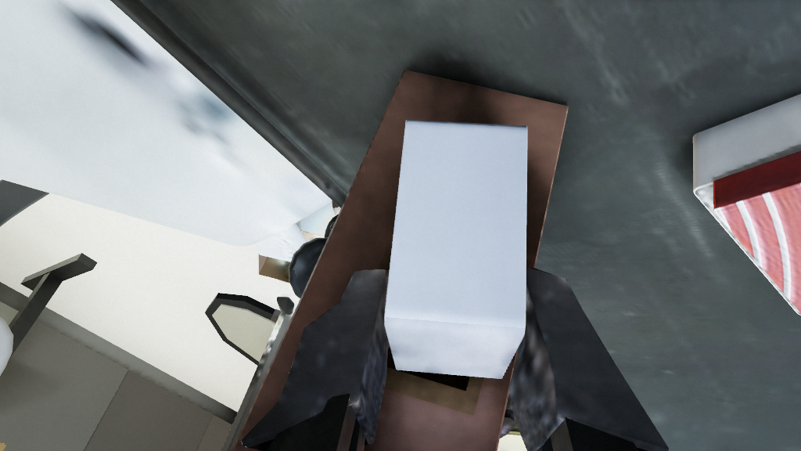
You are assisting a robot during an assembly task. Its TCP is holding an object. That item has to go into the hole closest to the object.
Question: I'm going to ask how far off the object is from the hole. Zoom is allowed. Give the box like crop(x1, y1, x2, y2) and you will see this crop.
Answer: crop(200, 0, 640, 440)
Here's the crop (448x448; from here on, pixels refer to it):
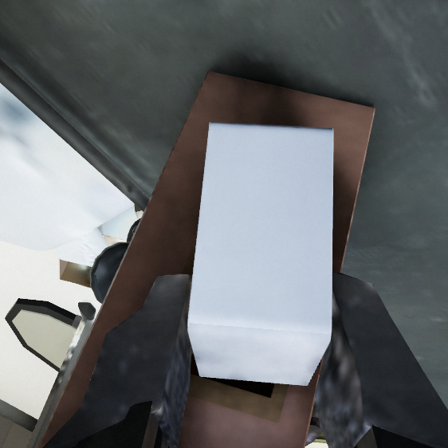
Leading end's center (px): (258, 293)
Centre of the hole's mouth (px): (241, 299)
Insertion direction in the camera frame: [-0.02, 0.57, 0.82]
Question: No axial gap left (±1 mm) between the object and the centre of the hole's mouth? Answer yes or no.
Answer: No
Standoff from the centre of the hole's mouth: 6.8 mm
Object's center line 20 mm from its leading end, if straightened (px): (268, 242)
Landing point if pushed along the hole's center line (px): (255, 307)
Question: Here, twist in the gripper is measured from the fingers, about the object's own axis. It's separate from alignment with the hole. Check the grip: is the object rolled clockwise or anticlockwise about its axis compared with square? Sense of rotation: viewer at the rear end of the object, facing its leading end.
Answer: Clockwise
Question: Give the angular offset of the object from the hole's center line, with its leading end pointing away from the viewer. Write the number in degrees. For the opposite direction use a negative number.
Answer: 10
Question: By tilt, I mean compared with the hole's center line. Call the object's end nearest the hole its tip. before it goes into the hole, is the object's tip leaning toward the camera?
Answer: no
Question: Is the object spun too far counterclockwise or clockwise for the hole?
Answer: Counterclockwise
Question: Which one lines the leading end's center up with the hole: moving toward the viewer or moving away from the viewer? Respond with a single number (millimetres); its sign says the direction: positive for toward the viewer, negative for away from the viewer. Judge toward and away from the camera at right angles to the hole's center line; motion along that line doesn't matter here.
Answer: -1.5
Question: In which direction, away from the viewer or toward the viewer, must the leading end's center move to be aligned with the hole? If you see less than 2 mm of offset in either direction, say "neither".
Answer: neither
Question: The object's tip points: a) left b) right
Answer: b
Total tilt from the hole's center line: 10°
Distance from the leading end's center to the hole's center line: 3.8 mm
